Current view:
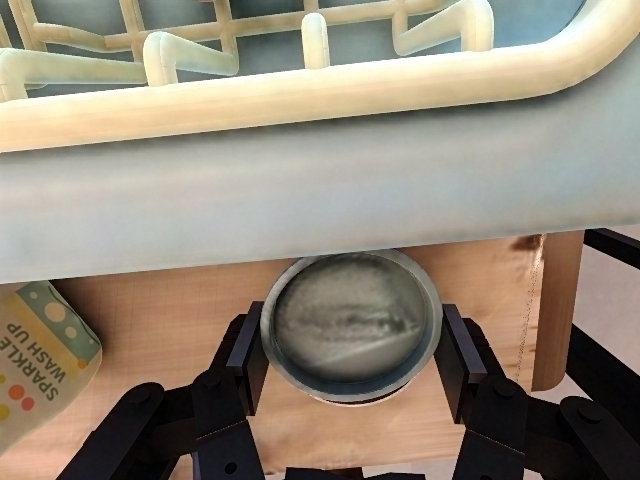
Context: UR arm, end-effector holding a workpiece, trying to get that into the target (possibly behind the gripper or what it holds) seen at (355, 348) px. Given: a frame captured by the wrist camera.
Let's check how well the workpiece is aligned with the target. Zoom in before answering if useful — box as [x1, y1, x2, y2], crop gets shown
[130, 90, 520, 480]
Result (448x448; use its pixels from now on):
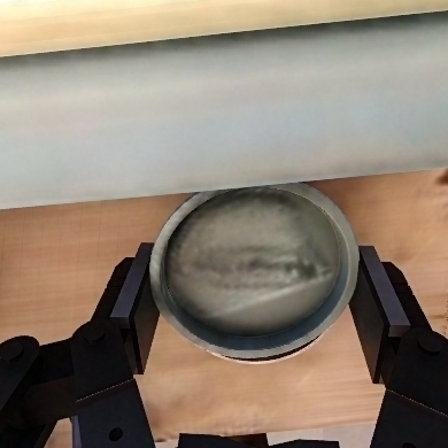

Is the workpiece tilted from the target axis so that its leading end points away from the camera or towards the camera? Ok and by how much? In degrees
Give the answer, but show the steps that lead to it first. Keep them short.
Leading end at (252, 260)
10 mm back along its center line: (256, 278)
If it were straight, that would be at (255, 278)
The difference has a component of 0.5 px away from the camera
At about 2.79 px/mm, that's 0.5 / 2.79 = 0.2 mm
Its back end leans asin(0.2 / 10) = 1° that way, so its leading end points towards the camera
Final answer: Towards, 1 deg

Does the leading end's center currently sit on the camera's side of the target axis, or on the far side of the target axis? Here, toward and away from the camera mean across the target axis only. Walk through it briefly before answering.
Leading end at (252, 260), target at (258, 296)
Gap along the axis ≈ 7.8 mm
Pushed straight in, it lands at (250, 248)
Its miss has a component of 48.6 px towards the camera
Scale that way ≈ 2.42 px/mm
Offset = 48.6 / 2.42 = 20.1 mm
Final answer: Camera's side
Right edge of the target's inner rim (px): (340, 283)
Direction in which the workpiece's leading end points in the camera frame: [-0.04, -0.34, 0.94]
